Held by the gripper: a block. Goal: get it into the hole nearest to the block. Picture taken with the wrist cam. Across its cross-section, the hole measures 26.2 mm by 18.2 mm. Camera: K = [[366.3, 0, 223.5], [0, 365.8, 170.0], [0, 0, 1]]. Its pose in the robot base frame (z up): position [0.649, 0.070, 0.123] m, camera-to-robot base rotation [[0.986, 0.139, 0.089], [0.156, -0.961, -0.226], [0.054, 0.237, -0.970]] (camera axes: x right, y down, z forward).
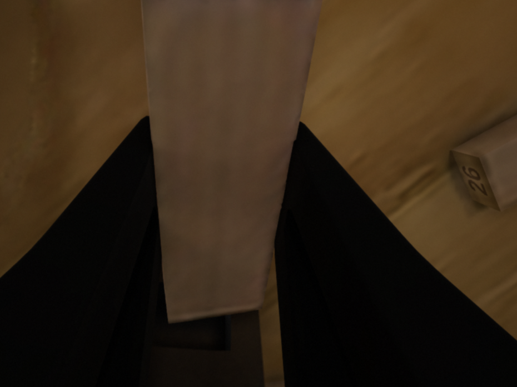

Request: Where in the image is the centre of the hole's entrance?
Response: (181, 313)
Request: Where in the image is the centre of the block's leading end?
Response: (211, 291)
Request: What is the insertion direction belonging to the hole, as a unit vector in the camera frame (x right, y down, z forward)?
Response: [-0.14, 0.79, 0.60]
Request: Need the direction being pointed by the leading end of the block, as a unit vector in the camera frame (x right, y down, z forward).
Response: [-0.05, 0.79, 0.61]
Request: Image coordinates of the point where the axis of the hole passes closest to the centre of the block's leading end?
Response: (185, 281)
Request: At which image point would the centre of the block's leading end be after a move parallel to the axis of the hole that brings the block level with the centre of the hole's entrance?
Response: (205, 323)
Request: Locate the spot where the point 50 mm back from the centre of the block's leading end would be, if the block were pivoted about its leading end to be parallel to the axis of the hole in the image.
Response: (248, 102)
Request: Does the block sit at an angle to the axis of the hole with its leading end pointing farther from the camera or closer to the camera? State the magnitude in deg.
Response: 0 degrees
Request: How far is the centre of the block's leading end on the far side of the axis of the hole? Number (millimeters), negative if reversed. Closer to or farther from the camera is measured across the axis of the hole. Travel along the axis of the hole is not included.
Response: -1.6
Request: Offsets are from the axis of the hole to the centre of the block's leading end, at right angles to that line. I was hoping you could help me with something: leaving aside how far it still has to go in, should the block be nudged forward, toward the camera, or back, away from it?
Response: back
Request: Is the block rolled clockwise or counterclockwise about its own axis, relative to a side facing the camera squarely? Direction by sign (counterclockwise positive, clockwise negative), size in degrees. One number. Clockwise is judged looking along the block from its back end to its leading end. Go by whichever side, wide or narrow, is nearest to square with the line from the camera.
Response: 12
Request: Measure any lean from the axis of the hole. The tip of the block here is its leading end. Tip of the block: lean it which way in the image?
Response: Left
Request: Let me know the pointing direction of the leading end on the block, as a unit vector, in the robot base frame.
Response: [0.12, -0.91, -0.40]
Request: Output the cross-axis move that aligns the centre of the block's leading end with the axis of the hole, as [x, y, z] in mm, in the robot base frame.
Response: [-6.3, 0.7, -1.9]
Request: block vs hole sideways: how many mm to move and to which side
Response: 6.4 mm, left
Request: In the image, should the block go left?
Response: Yes
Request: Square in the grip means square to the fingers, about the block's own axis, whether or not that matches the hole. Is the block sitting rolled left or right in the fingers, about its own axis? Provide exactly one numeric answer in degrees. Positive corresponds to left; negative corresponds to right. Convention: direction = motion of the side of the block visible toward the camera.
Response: -10
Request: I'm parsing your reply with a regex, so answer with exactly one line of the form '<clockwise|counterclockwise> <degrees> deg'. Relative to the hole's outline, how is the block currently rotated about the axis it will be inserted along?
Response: counterclockwise 11 deg
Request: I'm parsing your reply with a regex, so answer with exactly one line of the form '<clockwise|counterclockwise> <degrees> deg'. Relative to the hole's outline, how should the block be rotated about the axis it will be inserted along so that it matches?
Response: clockwise 11 deg
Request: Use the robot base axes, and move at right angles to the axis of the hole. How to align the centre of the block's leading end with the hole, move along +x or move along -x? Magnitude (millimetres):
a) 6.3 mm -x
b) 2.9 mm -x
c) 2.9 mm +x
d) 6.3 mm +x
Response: a
